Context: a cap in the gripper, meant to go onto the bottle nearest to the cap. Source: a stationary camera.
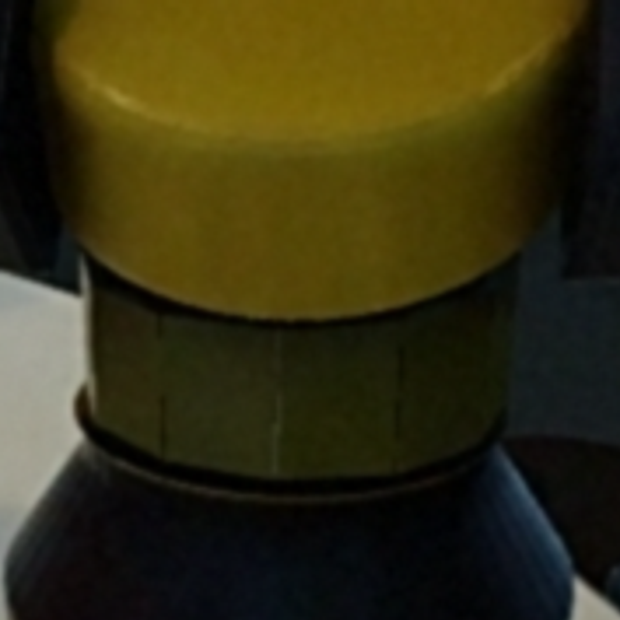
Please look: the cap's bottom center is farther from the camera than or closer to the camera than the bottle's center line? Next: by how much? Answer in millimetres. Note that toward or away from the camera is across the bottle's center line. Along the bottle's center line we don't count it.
0 mm
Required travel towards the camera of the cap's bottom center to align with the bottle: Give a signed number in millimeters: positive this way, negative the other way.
0
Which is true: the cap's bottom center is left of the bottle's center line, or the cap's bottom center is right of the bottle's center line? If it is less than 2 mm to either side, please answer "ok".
ok
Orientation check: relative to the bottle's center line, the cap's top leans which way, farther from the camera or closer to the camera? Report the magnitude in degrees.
closer, 23 degrees
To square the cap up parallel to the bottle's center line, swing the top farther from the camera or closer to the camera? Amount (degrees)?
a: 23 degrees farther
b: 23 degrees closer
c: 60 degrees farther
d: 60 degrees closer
a
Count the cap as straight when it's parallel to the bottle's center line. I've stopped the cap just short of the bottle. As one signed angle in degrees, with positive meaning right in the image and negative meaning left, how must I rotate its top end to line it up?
2°
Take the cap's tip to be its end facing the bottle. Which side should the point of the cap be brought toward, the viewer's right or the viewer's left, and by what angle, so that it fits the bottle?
The viewer's left, 2°
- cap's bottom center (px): (307, 149)
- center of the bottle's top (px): (295, 249)
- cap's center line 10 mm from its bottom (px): (306, 39)
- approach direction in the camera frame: [0.03, 0.86, 0.52]
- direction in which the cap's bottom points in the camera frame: [0.12, 0.59, 0.80]
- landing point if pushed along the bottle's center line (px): (303, 250)
